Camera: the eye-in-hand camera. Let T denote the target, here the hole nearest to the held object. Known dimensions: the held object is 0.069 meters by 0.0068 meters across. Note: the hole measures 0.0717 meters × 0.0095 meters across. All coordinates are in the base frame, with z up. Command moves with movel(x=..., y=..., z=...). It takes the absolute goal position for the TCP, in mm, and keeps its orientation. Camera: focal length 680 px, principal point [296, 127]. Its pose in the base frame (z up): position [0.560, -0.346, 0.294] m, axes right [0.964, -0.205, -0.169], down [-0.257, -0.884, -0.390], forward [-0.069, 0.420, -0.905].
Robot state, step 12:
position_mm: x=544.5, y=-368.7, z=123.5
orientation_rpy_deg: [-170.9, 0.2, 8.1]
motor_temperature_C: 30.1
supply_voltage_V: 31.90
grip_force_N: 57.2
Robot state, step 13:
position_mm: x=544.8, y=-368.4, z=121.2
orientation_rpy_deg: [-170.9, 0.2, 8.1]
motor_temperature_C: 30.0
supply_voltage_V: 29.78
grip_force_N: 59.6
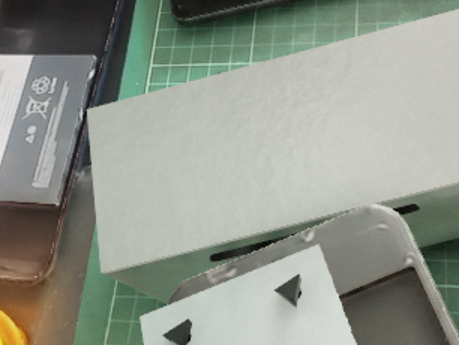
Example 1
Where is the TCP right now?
x=544.8, y=-368.4, z=121.2

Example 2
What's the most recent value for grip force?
59.6 N
